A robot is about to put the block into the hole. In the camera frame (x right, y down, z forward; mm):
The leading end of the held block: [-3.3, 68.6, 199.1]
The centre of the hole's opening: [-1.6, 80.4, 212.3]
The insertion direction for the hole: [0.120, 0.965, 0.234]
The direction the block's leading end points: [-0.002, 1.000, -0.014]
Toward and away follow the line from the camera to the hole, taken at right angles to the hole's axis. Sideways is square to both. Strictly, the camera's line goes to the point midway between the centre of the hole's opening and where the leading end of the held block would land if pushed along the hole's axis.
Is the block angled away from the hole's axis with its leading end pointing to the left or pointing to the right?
Left
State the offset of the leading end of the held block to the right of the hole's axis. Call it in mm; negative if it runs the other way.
-0.9
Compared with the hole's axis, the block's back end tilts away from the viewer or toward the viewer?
Away
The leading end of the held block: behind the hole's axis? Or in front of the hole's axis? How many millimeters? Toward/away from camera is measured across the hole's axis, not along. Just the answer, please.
In front, 10.1 mm
